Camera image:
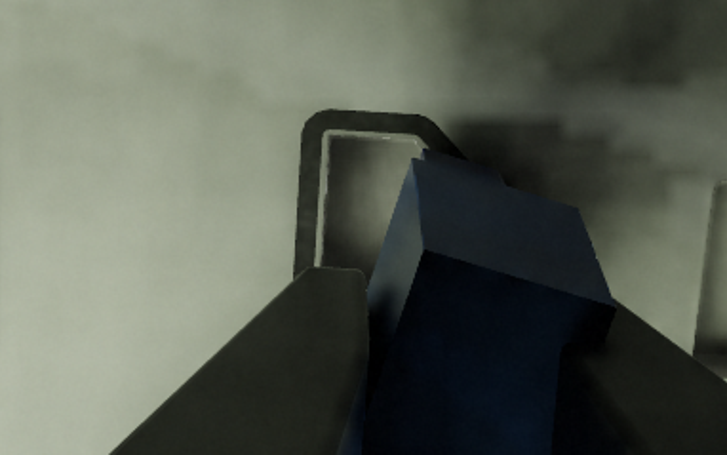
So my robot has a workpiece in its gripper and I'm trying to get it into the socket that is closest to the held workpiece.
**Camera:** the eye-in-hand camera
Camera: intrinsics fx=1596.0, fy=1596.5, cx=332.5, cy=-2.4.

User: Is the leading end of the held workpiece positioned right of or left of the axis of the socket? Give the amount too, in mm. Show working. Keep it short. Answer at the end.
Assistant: Leading end at [438, 261], socket at [385, 252]
Gap along the axis ≈ 2.4 mm
Pushed straight in, it lands at [436, 249]
Its miss has a component of 51.9 px right
Scale that way ≈ 12.8 px/mm
Offset = 51.9 / 12.8 = 4.1 mm
Answer: Right, 4.1 mm
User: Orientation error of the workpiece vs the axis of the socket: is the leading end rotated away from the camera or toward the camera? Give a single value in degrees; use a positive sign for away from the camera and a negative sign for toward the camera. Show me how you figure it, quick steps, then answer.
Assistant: If it were straight, the workpiece would be seen about 24° from end-on
It's seen about 23° from end-on
Its rear end leans 24 - 23 = 1° toward the camera, so its leading end points away from the camera
Answer: 1
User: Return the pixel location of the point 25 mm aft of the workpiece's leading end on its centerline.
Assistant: [463, 419]
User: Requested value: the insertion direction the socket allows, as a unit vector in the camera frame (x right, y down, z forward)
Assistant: [0.01, -0.24, 0.97]
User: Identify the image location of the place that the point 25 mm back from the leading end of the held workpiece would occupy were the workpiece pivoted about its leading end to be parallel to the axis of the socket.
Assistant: [461, 425]
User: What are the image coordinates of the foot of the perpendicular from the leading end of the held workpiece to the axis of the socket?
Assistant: [385, 265]
